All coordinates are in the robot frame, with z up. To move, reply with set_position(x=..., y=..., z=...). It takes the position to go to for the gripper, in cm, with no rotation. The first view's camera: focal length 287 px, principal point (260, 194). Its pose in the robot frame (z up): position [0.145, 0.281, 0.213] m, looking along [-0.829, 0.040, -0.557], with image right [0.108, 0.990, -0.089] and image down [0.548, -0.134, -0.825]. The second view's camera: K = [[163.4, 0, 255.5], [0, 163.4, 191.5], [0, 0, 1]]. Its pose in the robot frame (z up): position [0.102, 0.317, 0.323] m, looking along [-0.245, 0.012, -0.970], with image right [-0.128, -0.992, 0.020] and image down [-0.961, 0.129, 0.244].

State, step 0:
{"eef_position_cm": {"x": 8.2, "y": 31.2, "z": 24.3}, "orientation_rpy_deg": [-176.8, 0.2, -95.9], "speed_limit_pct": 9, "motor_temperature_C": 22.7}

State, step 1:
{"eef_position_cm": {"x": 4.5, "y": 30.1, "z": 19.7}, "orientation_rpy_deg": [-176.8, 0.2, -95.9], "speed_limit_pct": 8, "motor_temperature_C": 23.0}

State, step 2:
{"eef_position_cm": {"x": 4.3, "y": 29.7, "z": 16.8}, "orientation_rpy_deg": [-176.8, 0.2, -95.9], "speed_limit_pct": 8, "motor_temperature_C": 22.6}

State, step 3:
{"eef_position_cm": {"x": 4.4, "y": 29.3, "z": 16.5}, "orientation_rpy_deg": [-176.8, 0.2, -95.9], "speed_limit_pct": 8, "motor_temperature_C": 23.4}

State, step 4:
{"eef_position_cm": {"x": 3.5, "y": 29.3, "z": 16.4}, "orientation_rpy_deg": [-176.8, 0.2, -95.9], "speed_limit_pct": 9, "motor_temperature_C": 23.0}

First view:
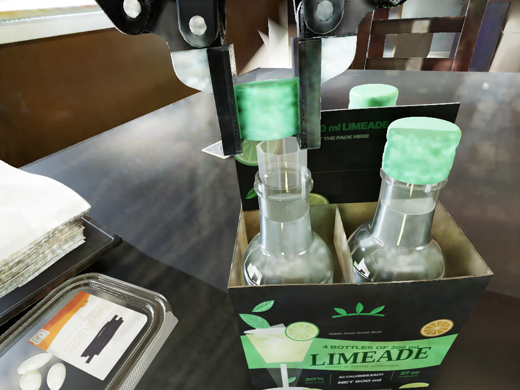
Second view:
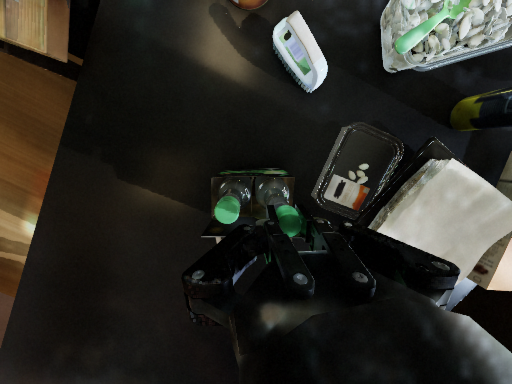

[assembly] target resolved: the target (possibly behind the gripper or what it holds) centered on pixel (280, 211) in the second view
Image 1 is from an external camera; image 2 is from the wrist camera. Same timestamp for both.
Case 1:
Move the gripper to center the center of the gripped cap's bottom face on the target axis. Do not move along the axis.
set_position(x=3.9, y=29.7, z=16.4)

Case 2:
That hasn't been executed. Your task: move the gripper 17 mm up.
set_position(x=3.5, y=29.3, z=18.1)

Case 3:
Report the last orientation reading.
[-176.8, 0.2, -95.9]

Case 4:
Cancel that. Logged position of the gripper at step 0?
{"x": 8.2, "y": 31.2, "z": 24.3}
